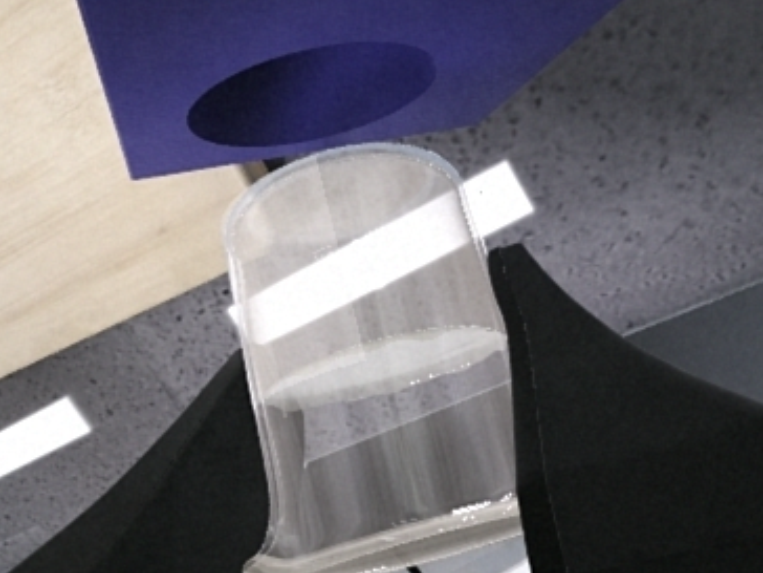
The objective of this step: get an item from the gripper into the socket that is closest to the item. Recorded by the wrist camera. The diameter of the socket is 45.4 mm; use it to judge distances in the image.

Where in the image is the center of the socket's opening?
(315, 102)

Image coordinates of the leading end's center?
(340, 196)

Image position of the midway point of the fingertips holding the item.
(391, 332)

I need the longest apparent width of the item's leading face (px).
222

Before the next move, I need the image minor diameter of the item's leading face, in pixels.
96

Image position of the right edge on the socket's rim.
(437, 73)

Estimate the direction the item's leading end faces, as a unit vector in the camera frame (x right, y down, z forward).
[-0.24, -0.91, 0.33]

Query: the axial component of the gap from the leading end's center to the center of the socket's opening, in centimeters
1.71

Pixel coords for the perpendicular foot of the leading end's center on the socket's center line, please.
(337, 193)

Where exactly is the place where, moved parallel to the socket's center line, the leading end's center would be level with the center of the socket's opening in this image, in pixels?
(318, 108)

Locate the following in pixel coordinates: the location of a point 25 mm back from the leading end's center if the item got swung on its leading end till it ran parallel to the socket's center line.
(373, 330)

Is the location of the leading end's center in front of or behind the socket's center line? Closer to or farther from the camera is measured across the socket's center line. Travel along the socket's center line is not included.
Behind

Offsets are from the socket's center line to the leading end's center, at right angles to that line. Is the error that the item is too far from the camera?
Yes

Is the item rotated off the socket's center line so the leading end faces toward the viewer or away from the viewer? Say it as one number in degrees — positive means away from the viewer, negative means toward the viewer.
14

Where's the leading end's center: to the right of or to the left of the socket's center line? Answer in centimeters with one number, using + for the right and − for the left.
0.03
